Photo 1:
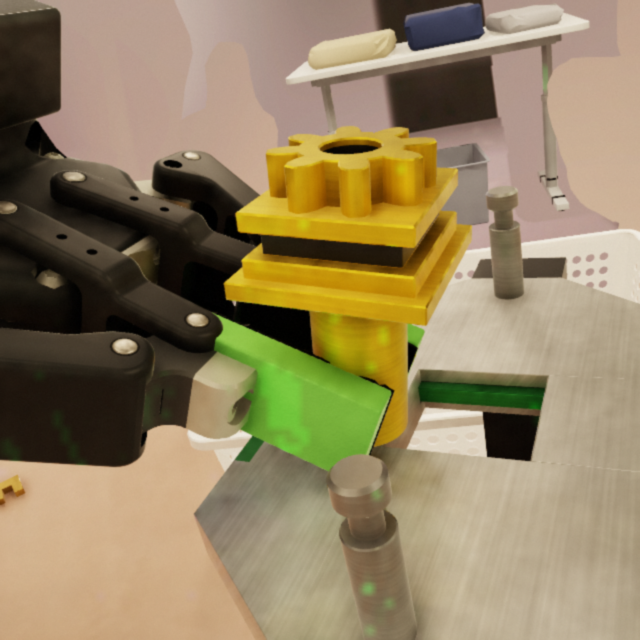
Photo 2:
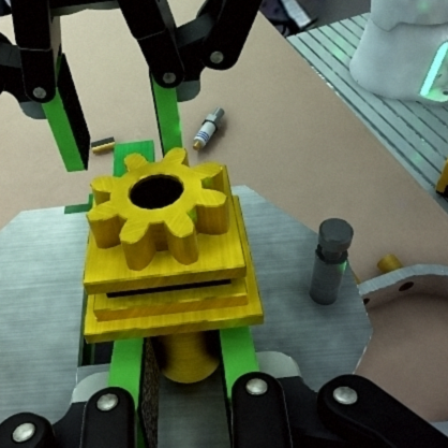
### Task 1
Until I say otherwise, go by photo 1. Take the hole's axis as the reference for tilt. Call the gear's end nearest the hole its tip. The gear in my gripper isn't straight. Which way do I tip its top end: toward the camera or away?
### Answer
Away from the camera.

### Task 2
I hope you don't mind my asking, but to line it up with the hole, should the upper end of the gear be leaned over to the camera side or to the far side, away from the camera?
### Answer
Far side

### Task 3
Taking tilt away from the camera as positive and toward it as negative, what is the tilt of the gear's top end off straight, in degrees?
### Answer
-2°

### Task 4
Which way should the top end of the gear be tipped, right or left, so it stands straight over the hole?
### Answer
It should be tipped left.

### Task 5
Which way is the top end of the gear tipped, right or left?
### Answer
It's tipped right.

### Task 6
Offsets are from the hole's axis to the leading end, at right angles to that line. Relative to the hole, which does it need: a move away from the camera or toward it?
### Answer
away

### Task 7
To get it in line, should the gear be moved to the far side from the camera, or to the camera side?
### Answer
To the far side from the camera, 12 mm.

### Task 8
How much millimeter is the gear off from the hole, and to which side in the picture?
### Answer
27 mm to the left
